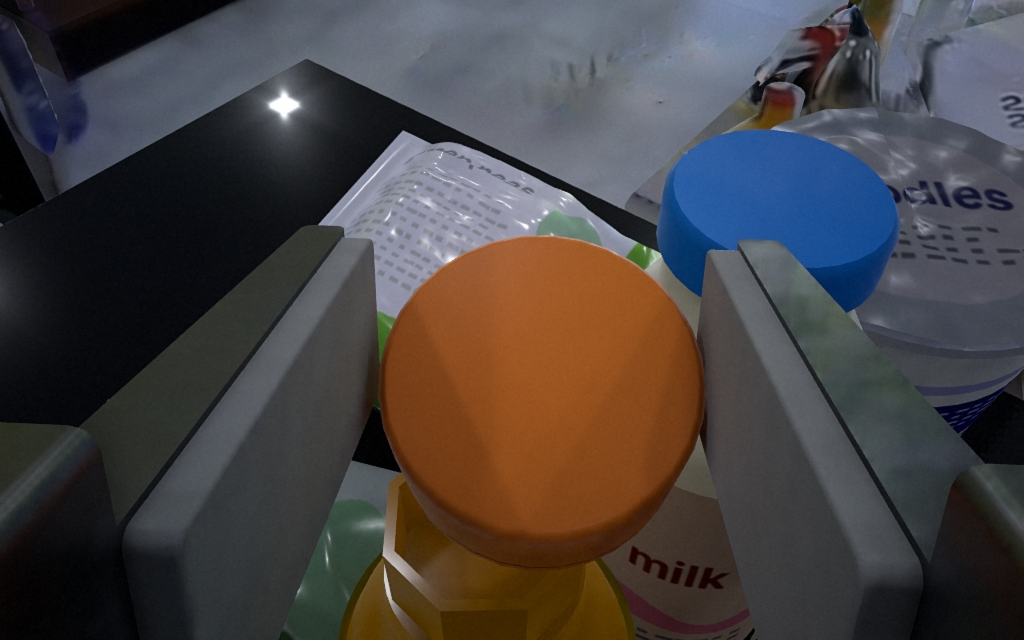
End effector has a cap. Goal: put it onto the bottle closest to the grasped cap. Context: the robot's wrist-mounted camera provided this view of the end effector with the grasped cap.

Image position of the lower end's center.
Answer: [539, 426]
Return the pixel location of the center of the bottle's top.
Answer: [483, 516]
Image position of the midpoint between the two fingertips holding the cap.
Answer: [536, 320]
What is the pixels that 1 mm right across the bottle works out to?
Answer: 7.8
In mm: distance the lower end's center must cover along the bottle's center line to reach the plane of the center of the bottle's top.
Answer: 16.9 mm
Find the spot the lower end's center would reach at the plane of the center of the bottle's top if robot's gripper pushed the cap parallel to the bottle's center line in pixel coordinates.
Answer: [534, 503]
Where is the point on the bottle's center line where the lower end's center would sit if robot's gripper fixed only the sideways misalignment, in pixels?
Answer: [481, 440]
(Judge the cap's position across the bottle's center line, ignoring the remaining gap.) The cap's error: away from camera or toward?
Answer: Away from the camera.
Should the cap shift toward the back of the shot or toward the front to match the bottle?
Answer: Toward the front
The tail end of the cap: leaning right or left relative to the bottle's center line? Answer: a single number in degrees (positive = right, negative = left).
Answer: -1
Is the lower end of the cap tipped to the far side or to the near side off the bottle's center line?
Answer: far side
